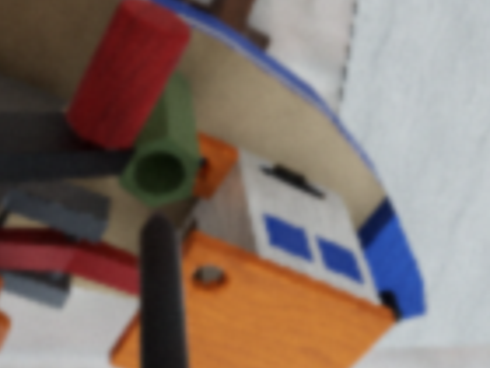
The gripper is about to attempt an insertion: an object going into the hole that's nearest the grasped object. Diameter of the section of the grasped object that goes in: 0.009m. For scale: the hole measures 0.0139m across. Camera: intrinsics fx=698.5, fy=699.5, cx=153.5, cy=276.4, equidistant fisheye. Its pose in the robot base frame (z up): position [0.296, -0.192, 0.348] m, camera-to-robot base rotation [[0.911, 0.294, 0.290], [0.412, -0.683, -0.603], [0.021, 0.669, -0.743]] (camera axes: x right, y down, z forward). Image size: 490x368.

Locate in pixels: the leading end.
(158,217)
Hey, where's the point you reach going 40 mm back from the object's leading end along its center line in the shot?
(163,350)
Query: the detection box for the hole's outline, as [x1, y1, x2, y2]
[133, 151, 185, 194]
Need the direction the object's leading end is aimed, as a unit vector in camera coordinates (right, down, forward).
[-0.02, -0.67, 0.74]
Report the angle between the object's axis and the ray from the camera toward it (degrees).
37 degrees
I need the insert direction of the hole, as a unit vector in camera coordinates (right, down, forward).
[-0.02, -0.67, 0.74]
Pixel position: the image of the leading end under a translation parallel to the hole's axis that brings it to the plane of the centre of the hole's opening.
(155,149)
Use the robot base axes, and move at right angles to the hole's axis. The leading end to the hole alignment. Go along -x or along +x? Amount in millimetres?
+x, 4 mm
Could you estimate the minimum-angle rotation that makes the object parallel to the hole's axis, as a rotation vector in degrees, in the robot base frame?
[0, 0, 0]
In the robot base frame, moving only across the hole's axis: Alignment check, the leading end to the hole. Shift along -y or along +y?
-y
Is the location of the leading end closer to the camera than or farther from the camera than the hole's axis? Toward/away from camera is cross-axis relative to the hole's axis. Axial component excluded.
Closer
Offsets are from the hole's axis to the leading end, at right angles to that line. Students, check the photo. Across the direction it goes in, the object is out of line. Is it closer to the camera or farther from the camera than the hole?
Closer
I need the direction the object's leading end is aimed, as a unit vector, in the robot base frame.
[0.00, 0.00, -1.00]
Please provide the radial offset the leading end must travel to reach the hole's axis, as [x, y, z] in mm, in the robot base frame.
[4.1, -6.5, 0.0]
